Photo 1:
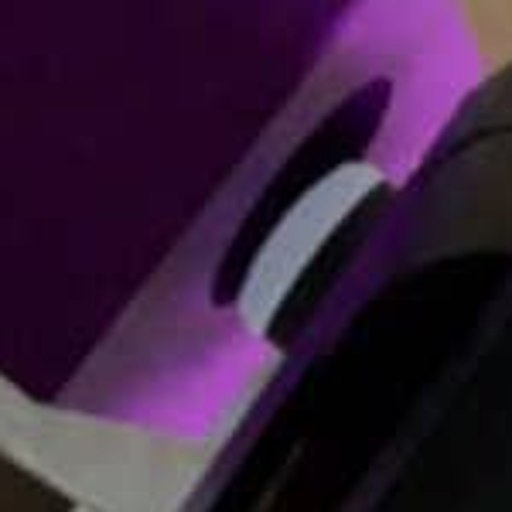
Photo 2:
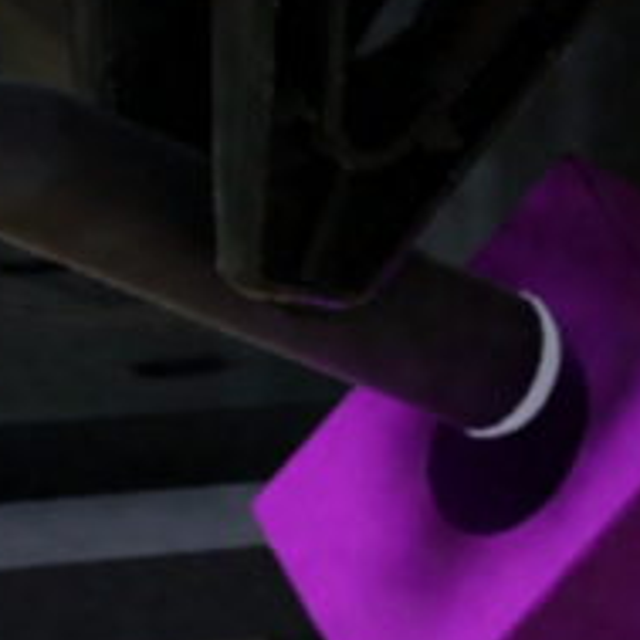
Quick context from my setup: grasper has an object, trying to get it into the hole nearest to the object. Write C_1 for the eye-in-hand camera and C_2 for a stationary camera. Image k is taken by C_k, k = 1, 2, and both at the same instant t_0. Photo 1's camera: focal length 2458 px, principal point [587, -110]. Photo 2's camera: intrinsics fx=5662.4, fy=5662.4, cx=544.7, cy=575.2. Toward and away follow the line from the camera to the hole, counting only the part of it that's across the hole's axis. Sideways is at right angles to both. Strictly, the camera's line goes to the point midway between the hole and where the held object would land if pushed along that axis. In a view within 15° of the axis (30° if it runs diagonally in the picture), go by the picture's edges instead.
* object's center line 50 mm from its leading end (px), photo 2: [86, 188]
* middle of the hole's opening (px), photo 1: [303, 192]
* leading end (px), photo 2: [520, 373]
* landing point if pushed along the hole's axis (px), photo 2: [530, 378]
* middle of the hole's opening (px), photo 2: [507, 434]
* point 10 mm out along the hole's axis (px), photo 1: [421, 282]
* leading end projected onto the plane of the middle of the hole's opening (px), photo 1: [267, 213]
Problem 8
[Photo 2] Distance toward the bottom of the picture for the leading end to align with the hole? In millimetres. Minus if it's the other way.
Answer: 5.2
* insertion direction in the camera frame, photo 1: [-0.80, -0.57, 0.20]
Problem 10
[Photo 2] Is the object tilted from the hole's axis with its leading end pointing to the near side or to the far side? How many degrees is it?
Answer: near side, 1 degree
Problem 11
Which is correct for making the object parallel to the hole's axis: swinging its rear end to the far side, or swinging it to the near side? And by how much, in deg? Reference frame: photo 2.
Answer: near side, 1 degree
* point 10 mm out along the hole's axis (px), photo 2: [430, 394]
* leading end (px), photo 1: [283, 225]
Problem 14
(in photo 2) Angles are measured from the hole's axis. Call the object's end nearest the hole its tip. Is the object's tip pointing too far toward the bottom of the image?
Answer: No
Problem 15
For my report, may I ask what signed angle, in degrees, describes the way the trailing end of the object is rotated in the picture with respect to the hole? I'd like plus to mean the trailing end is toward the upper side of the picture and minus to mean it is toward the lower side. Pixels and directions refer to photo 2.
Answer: -4°
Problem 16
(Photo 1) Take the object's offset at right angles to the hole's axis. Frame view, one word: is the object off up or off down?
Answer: down
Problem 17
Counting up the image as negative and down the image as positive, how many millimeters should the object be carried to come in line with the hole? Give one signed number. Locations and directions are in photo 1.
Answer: -2.5 mm
